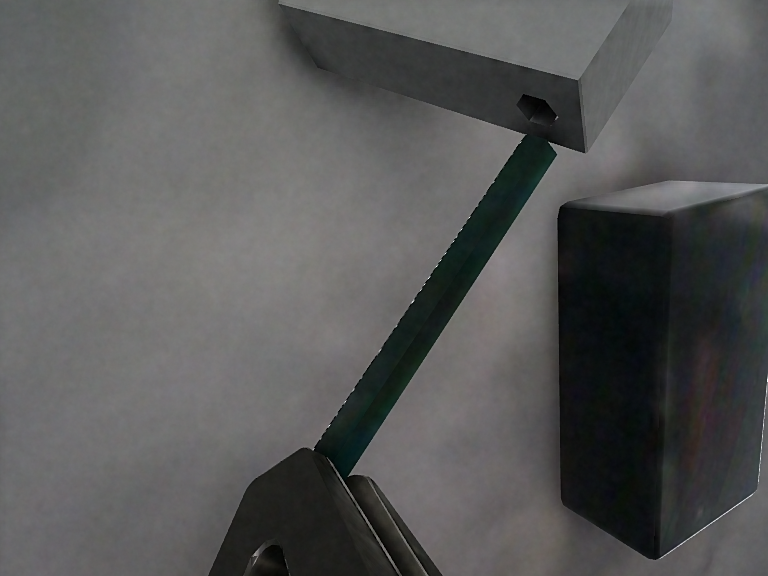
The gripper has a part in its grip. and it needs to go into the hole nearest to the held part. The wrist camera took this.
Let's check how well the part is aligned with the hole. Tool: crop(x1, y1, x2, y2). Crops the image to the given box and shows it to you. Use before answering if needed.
crop(430, 90, 670, 330)
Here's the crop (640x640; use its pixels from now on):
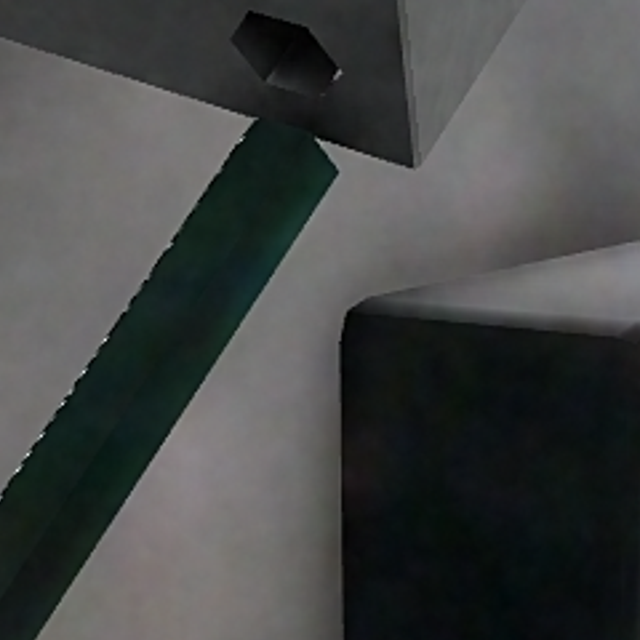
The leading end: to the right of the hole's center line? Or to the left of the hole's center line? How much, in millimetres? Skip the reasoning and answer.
right, 4.0 mm
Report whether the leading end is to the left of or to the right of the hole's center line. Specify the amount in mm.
right, 4.0 mm
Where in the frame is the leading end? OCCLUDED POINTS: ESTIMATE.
(288, 156)
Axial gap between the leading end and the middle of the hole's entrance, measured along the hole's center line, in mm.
2.9 mm
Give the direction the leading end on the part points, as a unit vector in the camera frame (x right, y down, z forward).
[0.55, -0.80, 0.23]
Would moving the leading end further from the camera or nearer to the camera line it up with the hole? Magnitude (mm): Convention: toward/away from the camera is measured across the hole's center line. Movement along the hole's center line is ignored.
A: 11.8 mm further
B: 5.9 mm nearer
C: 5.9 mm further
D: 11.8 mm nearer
B
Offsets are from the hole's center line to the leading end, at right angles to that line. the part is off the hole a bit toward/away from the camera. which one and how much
away, 5.9 mm
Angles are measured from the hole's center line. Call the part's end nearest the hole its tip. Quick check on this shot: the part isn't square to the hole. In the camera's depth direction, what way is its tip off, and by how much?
Away from the camera, 4°
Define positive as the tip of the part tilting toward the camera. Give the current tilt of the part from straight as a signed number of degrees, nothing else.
-4
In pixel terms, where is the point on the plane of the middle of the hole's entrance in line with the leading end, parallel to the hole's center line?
(309, 124)
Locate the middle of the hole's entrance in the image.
(284, 55)
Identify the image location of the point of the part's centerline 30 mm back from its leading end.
(66, 490)
